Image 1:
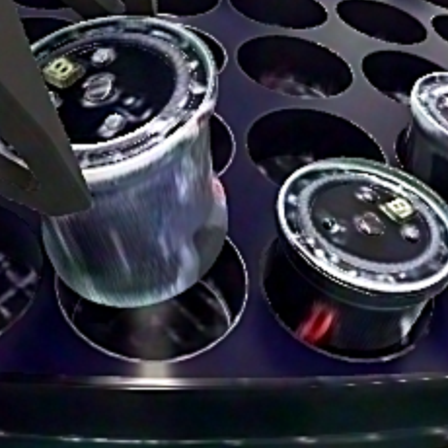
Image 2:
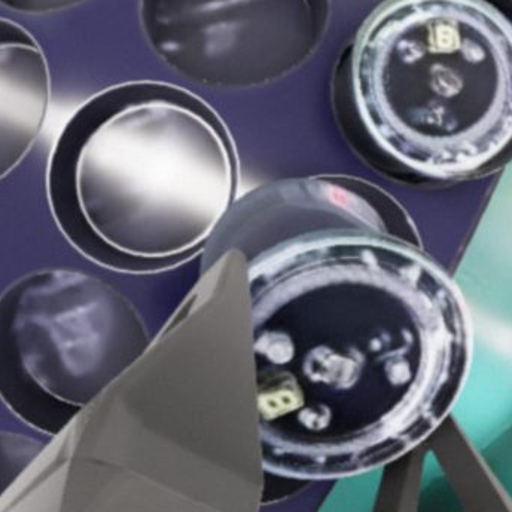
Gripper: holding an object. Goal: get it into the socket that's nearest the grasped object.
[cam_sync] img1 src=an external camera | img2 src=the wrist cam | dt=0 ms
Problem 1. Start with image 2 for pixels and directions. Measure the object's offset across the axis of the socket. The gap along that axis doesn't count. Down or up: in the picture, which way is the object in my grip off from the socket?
up
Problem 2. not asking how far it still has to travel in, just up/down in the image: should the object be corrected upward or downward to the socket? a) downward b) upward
a
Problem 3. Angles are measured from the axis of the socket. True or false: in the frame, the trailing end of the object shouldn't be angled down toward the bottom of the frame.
True
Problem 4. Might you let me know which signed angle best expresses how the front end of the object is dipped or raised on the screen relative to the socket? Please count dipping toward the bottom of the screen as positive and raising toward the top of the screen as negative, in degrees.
-12°
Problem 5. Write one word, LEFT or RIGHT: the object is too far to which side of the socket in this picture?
LEFT
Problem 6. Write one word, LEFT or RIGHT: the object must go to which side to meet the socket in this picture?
RIGHT
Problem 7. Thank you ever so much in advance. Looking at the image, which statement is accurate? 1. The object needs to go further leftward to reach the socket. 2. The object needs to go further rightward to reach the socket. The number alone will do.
2
